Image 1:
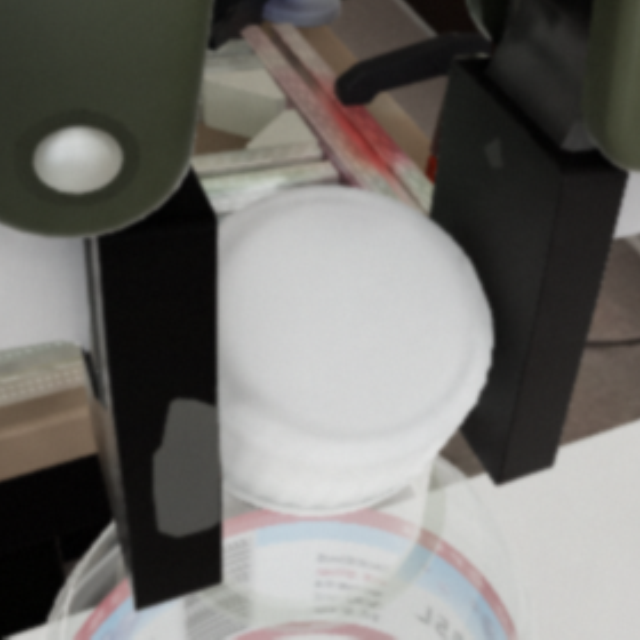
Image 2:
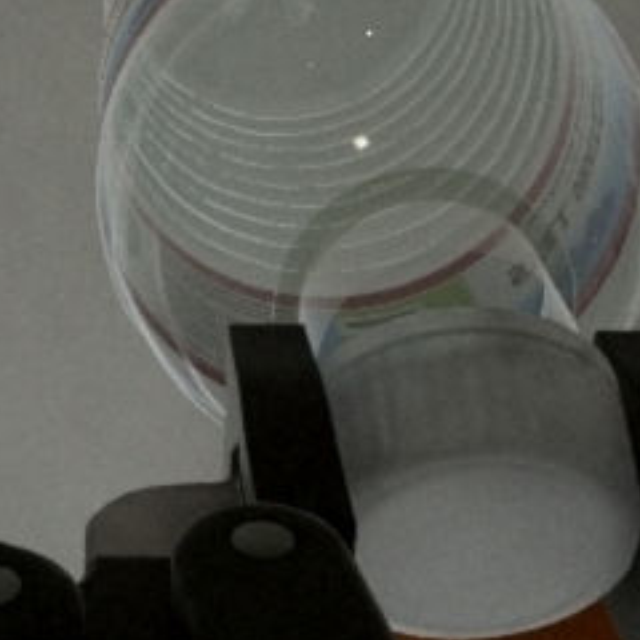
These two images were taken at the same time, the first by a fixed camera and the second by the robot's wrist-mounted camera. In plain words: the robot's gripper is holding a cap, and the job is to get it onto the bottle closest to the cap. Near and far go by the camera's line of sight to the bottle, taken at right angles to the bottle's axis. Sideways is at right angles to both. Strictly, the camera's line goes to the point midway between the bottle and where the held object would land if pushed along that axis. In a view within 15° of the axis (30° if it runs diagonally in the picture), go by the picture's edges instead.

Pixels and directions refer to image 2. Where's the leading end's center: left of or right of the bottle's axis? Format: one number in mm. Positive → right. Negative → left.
-0.6
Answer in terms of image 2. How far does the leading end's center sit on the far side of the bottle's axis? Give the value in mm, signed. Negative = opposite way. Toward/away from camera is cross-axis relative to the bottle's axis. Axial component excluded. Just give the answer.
+0.2
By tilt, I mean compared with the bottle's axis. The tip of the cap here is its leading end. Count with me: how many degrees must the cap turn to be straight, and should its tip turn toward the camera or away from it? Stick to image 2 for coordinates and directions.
23 degrees, away from the camera.
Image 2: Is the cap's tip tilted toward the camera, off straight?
Yes.
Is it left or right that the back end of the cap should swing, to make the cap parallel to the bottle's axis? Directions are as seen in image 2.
right
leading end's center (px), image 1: (319, 372)
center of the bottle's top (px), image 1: (314, 501)
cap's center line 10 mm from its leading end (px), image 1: (338, 331)
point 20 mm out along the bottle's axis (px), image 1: (322, 374)
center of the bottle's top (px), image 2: (425, 316)
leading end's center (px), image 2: (456, 415)
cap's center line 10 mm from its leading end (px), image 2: (469, 509)
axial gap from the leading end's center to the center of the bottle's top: 20.7 mm
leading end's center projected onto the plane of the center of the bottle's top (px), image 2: (420, 319)
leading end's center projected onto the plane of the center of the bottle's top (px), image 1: (311, 505)
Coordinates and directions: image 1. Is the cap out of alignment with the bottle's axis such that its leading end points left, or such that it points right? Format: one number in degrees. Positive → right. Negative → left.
-8
